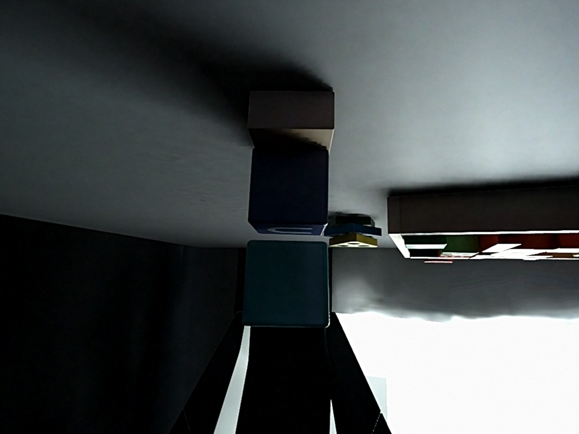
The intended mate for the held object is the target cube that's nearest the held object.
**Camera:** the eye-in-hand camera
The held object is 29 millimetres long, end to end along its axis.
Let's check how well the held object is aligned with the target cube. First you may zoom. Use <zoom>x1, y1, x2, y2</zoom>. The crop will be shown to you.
<zoom>240, 190, 390, 340</zoom>
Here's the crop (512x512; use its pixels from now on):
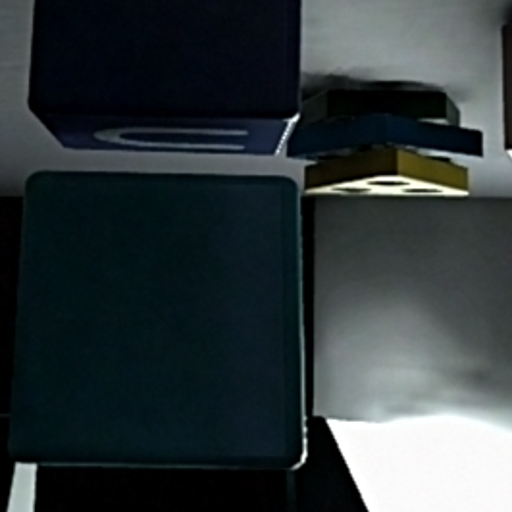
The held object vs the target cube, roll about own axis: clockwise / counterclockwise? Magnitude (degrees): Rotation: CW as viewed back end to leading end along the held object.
clockwise, 3°
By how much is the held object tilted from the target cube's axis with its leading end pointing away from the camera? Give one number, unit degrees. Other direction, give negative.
+8
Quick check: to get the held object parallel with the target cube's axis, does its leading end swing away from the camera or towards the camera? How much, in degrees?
towards, 8°
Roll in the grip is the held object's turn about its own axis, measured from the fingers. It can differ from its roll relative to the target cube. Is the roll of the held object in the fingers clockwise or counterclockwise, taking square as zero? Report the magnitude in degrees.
clockwise, 3°
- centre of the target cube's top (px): x=167, y=137
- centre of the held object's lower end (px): x=161, y=200
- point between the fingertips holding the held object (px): x=170, y=423
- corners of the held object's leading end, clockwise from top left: x=23, y=165, x=302, y=172, x=272, y=228, x=48, y=223
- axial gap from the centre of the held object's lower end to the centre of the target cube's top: 7.5 mm
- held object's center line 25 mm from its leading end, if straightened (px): x=153, y=422
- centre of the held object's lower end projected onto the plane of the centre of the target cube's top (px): x=164, y=137
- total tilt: 8°
